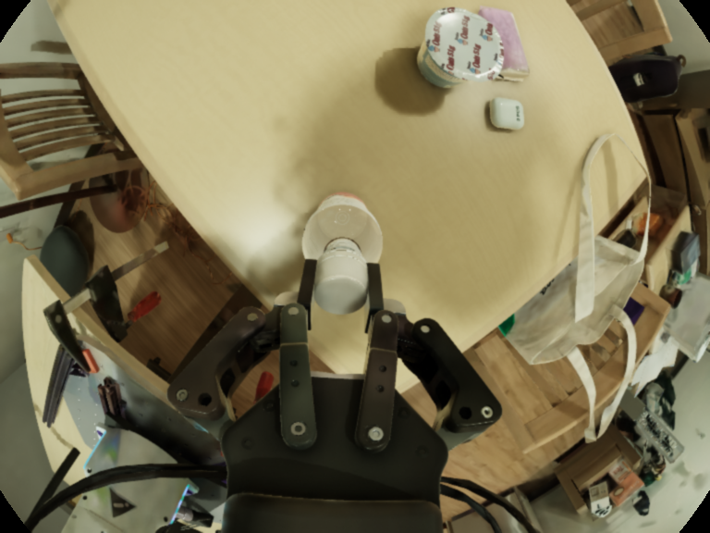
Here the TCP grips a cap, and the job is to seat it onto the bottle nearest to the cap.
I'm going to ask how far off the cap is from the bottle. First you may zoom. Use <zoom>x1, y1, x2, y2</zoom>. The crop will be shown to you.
<zoom>300, 230, 400, 330</zoom>
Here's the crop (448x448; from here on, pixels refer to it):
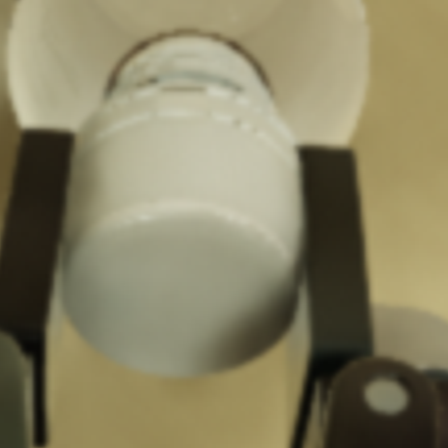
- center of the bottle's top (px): [188, 158]
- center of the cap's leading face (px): [185, 177]
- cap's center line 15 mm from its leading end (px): [182, 253]
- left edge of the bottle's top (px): [97, 157]
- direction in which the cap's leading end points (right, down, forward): [0.00, -0.62, 0.78]
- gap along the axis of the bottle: 6.8 mm
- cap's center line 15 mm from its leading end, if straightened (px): [185, 217]
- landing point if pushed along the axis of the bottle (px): [185, 161]
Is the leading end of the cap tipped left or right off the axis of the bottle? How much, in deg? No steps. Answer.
2° right
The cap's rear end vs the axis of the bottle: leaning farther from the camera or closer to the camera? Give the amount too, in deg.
20° farther
